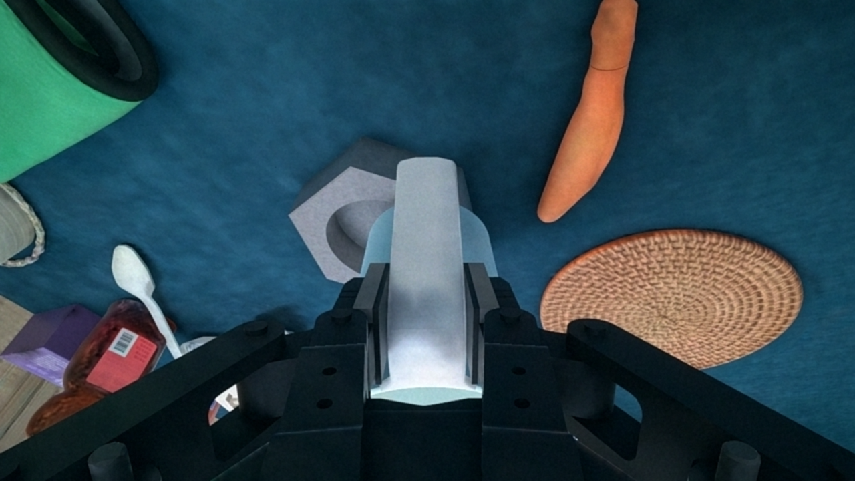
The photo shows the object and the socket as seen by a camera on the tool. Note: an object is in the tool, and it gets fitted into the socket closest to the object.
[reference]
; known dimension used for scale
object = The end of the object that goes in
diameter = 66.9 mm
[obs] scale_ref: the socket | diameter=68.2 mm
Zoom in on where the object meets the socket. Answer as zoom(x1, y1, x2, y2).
zoom(220, 90, 570, 440)
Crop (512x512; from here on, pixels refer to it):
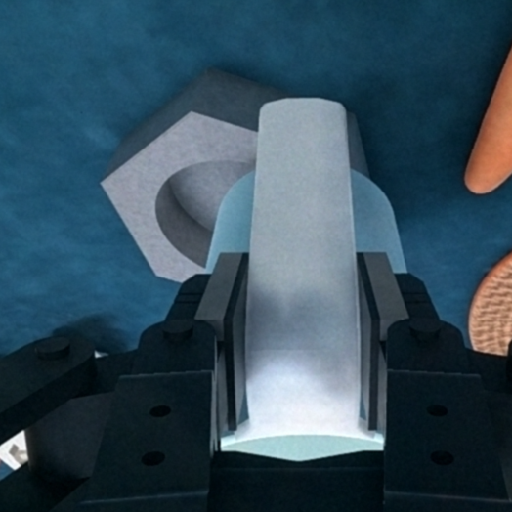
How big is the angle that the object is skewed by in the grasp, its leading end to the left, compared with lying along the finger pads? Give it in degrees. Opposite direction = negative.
0
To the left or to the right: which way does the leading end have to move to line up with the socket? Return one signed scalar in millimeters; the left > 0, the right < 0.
23.7
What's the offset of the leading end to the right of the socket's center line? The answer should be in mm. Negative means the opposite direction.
23.7
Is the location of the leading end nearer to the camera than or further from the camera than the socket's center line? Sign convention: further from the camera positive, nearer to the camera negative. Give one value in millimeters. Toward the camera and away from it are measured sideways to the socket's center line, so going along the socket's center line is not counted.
-17.4
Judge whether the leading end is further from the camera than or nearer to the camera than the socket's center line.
Nearer
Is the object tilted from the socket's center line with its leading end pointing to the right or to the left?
Left
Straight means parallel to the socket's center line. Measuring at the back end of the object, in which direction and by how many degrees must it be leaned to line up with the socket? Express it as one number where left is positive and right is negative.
+7°
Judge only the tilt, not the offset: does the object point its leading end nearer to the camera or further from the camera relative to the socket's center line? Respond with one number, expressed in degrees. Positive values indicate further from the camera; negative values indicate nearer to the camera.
3
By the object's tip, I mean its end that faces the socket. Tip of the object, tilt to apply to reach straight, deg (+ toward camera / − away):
3°
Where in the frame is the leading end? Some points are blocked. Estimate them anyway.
[305, 222]
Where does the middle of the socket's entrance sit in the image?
[240, 225]
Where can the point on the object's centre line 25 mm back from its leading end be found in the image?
[305, 274]
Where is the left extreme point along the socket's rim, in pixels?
[154, 206]
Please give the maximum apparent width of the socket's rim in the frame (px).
176 px
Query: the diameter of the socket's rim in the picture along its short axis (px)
114 px
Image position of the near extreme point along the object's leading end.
[323, 156]
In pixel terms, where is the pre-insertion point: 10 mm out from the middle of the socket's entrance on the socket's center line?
[235, 245]
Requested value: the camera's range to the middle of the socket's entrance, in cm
27.6 cm
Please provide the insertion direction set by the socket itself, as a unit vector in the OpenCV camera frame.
[0.14, -0.73, 0.67]
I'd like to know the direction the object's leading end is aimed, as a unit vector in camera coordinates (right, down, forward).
[0.00, -0.71, 0.70]
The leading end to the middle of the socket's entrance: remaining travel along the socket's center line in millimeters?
6.2 mm
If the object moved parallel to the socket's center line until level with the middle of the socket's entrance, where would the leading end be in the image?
[307, 210]
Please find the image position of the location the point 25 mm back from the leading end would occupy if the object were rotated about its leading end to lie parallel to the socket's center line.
[295, 275]
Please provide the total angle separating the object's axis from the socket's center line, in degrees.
8°
